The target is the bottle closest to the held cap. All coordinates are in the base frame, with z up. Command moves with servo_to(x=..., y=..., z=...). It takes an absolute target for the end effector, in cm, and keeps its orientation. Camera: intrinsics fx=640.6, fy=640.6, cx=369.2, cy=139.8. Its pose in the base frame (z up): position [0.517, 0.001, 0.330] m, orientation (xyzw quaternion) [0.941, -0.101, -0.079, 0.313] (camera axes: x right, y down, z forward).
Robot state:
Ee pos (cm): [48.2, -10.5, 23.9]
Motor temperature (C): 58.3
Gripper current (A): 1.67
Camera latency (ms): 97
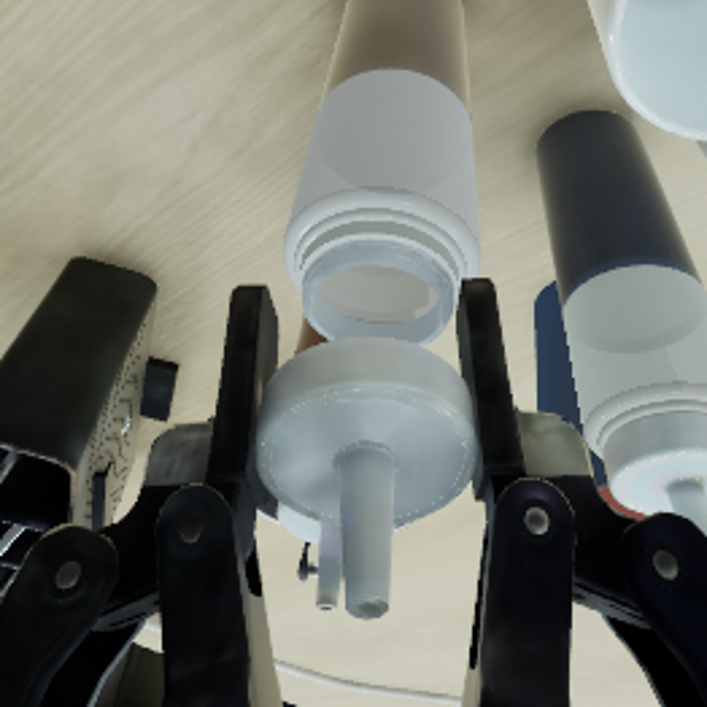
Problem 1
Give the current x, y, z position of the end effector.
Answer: [48.2, -10.5, 23.9]
